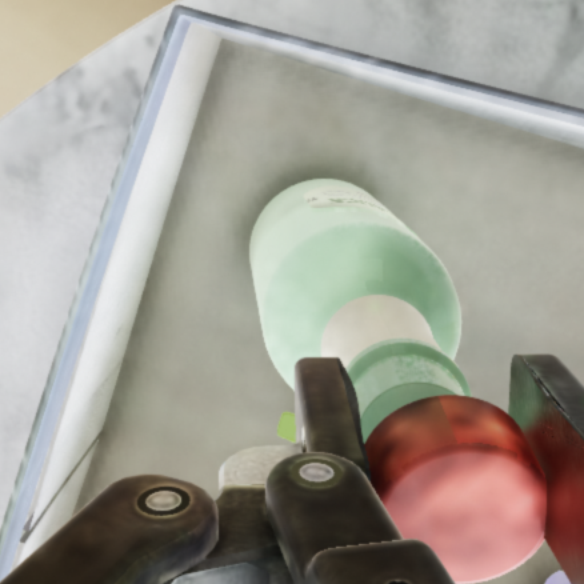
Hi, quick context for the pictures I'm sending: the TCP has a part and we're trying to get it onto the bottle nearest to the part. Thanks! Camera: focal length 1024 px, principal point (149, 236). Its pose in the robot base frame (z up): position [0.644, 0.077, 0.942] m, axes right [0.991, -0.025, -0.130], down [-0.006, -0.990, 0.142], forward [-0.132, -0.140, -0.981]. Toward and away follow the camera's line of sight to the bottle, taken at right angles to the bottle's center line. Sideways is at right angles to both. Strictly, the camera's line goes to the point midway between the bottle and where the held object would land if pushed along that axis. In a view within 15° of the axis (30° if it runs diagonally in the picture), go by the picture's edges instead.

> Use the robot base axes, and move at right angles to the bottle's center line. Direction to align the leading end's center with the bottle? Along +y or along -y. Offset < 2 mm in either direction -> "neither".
neither
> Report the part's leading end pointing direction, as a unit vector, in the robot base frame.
[-0.09, 0.25, -0.96]
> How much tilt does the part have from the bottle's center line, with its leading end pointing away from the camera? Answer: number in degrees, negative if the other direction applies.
-15
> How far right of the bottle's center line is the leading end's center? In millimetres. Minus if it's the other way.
2.3
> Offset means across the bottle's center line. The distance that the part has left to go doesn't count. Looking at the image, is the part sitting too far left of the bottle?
No
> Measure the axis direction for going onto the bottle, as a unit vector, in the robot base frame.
[0.00, 0.00, -1.00]
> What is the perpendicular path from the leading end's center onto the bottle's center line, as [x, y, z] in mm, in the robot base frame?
[-2.2, -0.7, 0.0]
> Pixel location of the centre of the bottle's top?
(418, 442)
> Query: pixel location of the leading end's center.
(443, 464)
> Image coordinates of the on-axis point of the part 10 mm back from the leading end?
(459, 504)
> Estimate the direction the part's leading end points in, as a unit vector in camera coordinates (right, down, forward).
[0.03, -0.39, 0.92]
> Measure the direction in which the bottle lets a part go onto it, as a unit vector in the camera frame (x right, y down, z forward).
[0.13, -0.14, 0.98]
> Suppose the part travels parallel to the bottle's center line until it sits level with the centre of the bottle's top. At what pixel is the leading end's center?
(432, 438)
